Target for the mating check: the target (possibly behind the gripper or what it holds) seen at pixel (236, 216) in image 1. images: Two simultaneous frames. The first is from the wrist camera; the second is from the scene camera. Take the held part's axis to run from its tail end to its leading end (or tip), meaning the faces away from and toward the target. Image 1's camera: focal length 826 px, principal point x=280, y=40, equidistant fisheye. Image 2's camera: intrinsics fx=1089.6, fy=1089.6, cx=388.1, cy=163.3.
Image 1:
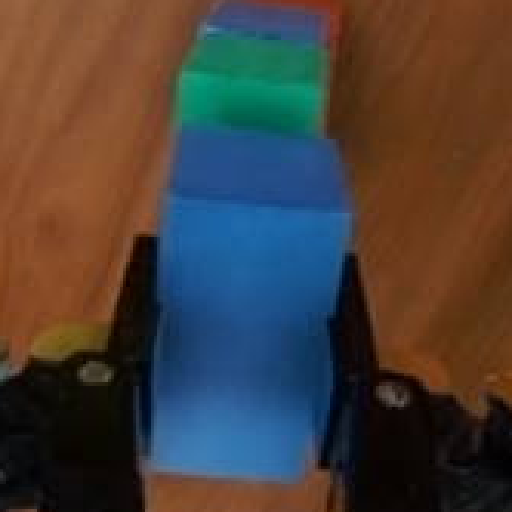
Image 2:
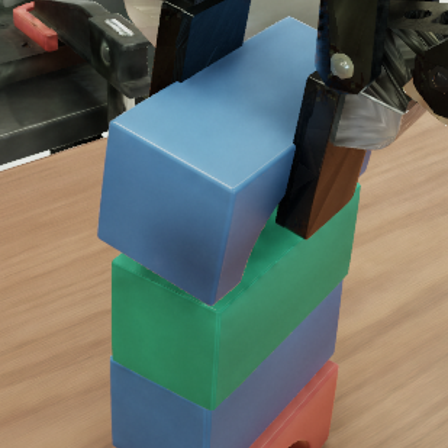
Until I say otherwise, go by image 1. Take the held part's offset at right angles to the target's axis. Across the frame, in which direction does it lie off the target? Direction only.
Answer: right

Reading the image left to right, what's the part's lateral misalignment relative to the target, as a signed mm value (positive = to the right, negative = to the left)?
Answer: +3.7 mm

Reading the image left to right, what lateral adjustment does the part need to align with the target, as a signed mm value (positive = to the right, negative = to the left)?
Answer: -3.7 mm

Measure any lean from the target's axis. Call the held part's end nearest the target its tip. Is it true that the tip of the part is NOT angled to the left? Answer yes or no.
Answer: no

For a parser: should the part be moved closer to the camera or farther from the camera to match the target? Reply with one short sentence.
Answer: It should be moved closer to the camera.
